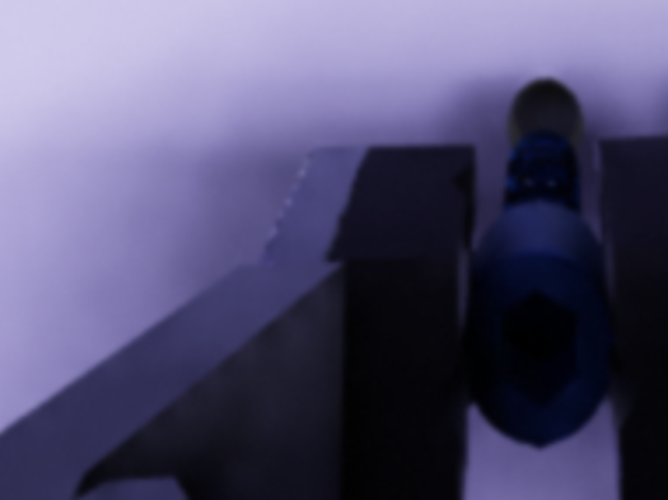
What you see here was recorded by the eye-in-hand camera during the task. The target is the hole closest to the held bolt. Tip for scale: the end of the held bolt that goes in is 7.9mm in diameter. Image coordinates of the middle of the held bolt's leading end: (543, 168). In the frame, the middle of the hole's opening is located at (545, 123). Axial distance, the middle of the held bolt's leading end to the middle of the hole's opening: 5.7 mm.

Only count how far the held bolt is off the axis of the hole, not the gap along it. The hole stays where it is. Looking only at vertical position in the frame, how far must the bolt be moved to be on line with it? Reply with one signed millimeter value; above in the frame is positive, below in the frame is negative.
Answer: +3.3 mm
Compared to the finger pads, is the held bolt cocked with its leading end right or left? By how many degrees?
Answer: Right, 1°
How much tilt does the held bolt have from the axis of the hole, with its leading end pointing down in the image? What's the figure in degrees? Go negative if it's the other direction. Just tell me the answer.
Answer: -14
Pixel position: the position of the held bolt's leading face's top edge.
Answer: (543, 127)
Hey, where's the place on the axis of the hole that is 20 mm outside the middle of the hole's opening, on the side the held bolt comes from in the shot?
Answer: (543, 155)
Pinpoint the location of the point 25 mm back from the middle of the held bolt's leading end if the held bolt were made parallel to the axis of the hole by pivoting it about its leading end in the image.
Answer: (539, 229)
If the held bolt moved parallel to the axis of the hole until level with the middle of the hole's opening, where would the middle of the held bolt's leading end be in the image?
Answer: (543, 158)
